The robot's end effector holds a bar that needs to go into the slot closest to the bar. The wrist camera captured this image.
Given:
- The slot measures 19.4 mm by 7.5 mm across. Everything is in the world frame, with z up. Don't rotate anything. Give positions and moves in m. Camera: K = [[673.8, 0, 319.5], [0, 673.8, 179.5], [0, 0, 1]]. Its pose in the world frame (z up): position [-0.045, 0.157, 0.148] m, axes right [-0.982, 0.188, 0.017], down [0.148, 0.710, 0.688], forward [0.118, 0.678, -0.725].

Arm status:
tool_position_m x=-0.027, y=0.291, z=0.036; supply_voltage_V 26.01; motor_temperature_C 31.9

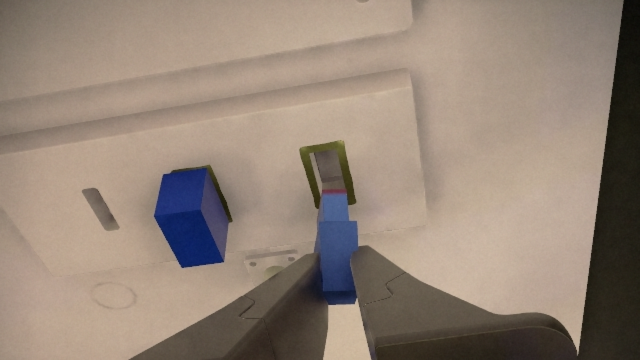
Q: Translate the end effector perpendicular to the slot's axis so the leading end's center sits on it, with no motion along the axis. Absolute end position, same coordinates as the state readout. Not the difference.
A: x=-0.028, y=0.285, z=0.036
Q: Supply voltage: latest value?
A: 26.01 V
